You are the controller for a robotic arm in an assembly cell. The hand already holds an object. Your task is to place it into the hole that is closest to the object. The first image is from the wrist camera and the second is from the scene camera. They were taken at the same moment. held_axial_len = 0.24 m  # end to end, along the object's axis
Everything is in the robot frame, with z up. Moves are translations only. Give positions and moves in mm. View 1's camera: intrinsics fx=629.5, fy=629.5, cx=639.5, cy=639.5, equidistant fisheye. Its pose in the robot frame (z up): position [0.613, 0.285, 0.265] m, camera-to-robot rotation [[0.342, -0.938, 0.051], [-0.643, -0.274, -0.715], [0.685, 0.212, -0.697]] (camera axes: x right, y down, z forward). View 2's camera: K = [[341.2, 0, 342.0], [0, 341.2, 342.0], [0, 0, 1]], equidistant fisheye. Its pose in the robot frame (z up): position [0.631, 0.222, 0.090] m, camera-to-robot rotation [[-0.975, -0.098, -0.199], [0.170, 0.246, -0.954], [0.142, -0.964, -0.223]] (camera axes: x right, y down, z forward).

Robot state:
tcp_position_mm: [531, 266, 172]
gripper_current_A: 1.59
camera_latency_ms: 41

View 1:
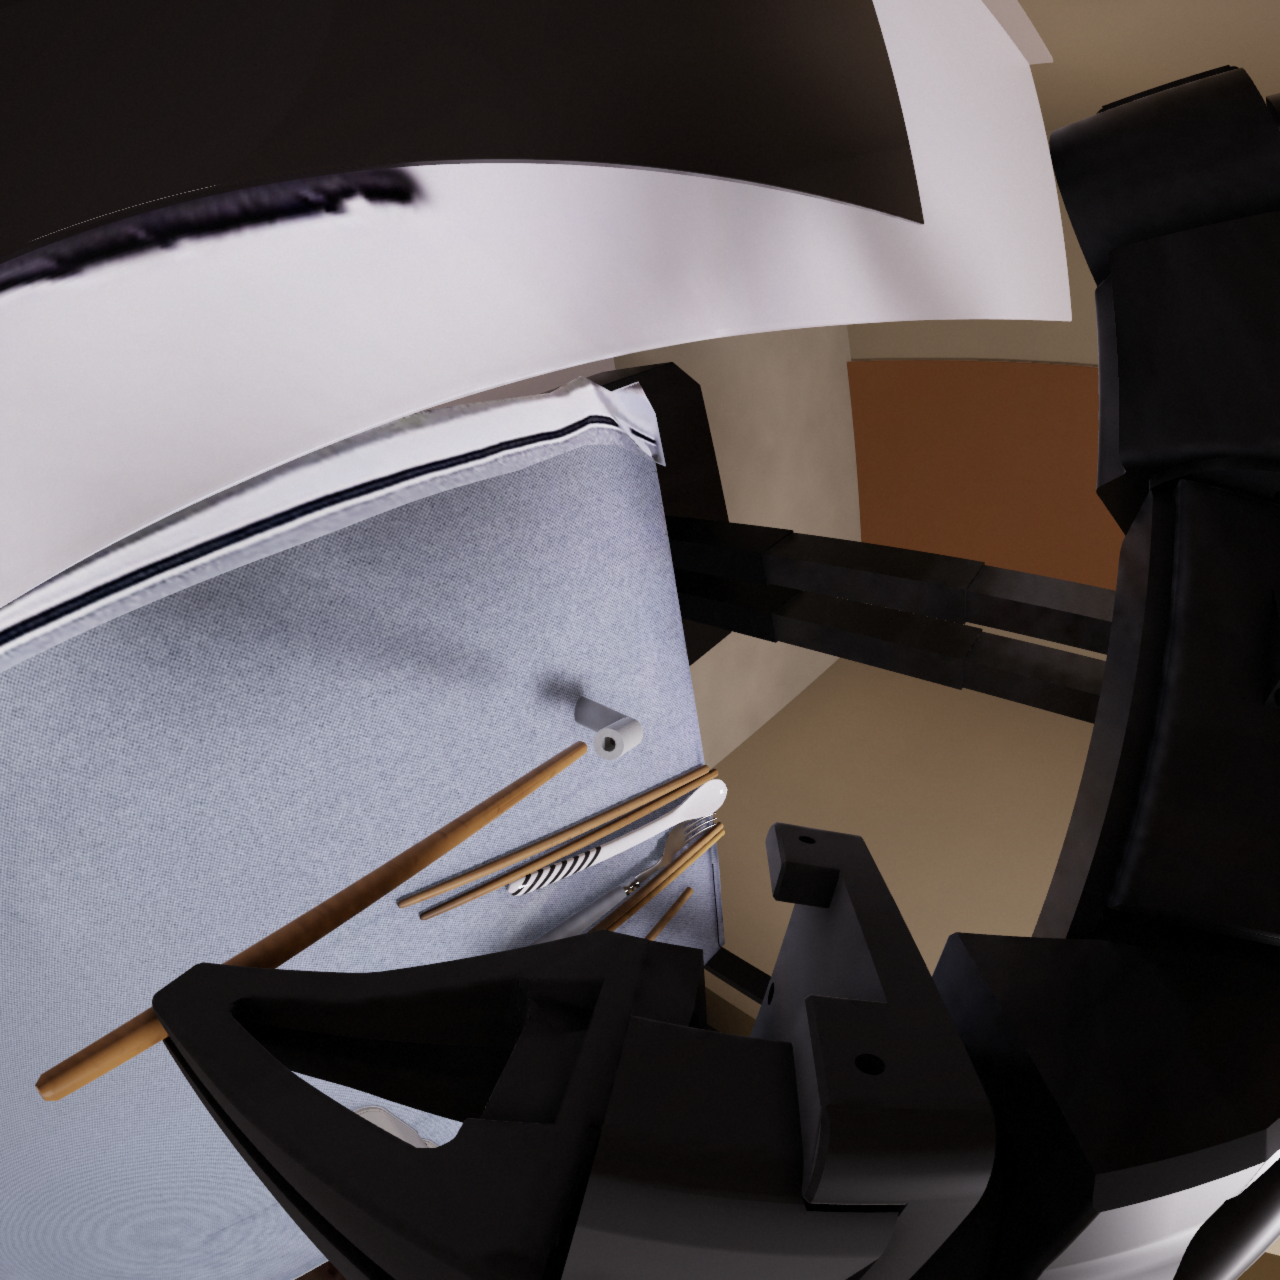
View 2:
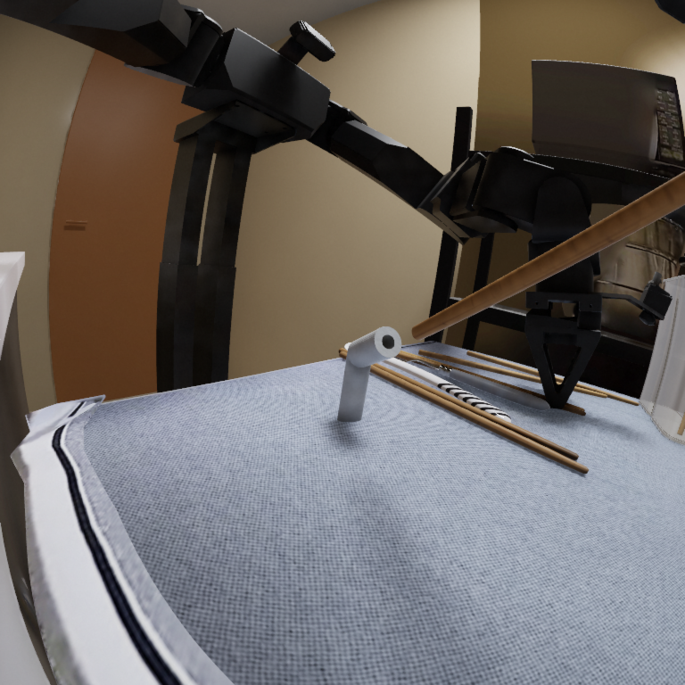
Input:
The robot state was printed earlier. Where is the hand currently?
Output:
[531, 266, 172]
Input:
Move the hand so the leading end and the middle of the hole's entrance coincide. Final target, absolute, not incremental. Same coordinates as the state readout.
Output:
[533, 239, 161]
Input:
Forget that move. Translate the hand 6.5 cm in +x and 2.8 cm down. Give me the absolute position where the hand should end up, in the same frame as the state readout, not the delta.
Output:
[596, 266, 144]
